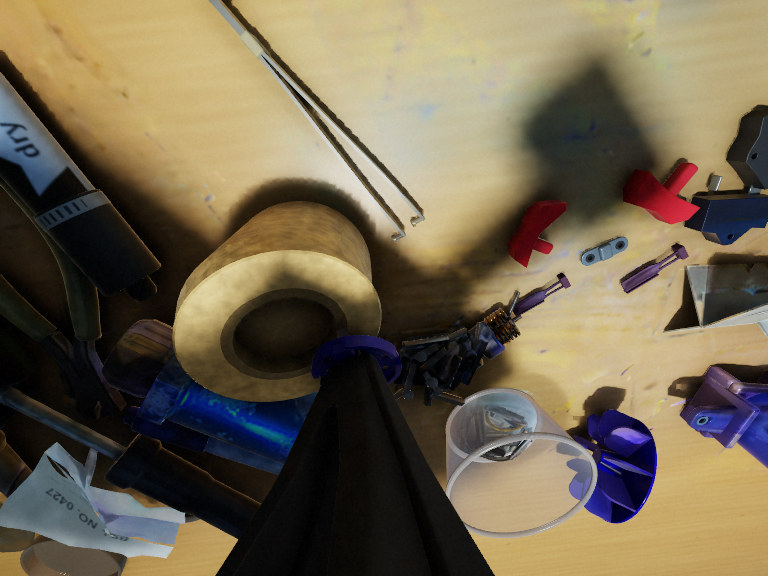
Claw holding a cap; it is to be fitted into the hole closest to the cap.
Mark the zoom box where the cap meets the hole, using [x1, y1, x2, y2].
[240, 190, 560, 510]
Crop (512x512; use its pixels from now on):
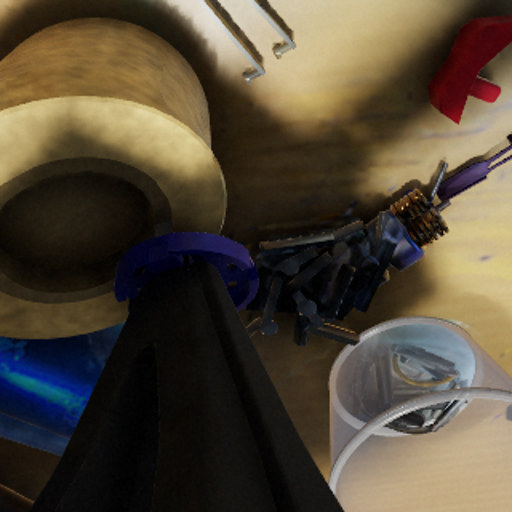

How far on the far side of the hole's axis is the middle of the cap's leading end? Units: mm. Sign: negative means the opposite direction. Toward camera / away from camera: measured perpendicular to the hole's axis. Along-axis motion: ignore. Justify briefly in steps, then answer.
Leading end at x=186, y=252, hole at x=76, y=236
Gap along the axis ≈ 1.6 mm
Pushed straight in, it lands at x=183, y=246
Its miss has a component of 40.8 px to the far side
Scale that way ≈ 3.63 px/mm
Offset = 40.8 / 3.63 = 11.2 mm
=> 11.2

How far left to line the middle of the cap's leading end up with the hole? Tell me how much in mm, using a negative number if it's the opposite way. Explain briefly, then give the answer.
Leading end at x=186, y=252, hole at x=76, y=236
Gap along the axis ≈ 1.6 mm
Pushed straight in, it lands at x=183, y=246
Its miss has a component of 100.5 px right
Scale that way ≈ 5.32 px/mm
Offset = 100.5 / 5.32 = 18.9 mm
=> 18.9

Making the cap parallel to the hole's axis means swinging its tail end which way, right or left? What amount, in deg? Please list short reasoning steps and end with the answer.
Leading end at x=186, y=252
10 mm back along its center line: x=187, y=296
If it were straight, that would be at x=200, y=290
The difference has a component of 14.3 px left
At about 5.38 px/mm, that's 14.3 / 5.38 = 2.7 mm
Its tail end leans asin(2.7 / 10) = 16° that way, so its leading end points right
=> right, 16 degrees

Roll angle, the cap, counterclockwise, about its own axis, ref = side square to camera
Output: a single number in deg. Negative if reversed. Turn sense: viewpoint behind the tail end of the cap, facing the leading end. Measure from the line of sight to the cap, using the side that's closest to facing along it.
22

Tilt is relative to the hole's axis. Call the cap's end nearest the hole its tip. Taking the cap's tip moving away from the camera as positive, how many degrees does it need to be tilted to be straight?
7°

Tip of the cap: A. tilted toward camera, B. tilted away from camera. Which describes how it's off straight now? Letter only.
A

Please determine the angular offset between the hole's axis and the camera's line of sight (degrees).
44 degrees

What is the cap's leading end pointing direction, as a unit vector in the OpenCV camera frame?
[-0.07, -0.72, 0.69]
